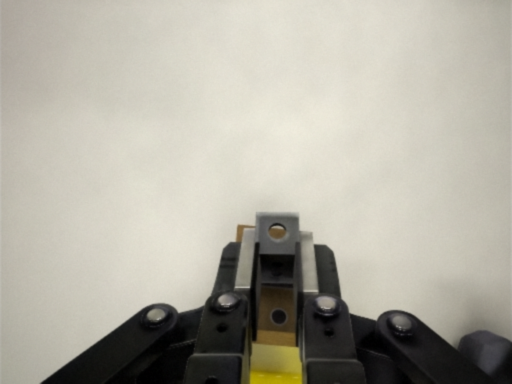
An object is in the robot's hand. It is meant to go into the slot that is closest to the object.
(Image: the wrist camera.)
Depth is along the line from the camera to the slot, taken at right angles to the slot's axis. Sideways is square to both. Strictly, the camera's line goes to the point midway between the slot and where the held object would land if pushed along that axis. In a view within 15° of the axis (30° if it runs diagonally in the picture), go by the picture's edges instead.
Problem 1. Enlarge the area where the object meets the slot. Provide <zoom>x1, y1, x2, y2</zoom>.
<zoom>230, 220, 340, 330</zoom>
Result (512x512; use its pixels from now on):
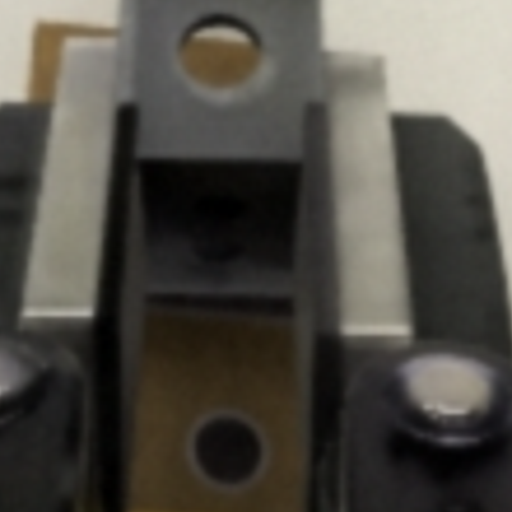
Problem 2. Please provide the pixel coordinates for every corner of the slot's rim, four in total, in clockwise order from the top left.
(130, 241), (335, 261), (335, 322), (127, 302)
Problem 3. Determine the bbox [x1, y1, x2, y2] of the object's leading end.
[126, 258, 311, 296]
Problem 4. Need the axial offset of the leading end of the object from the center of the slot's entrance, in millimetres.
2.5 mm
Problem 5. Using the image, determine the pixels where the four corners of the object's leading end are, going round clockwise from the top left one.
(127, 258), (310, 262), (311, 296), (126, 293)
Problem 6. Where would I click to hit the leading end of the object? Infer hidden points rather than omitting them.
(218, 277)
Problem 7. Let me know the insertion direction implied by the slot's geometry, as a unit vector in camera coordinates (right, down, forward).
[-0.11, 0.54, 0.83]
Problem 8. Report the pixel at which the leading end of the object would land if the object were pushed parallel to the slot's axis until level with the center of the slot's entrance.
(214, 288)
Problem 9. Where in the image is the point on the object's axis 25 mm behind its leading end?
(219, 149)
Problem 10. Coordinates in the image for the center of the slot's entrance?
(232, 281)
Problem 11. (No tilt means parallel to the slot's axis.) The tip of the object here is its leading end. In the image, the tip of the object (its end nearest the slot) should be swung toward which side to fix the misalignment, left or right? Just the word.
left
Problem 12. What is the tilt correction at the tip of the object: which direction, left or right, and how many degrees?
Left, 8°
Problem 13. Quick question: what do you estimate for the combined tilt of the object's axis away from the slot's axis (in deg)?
9°
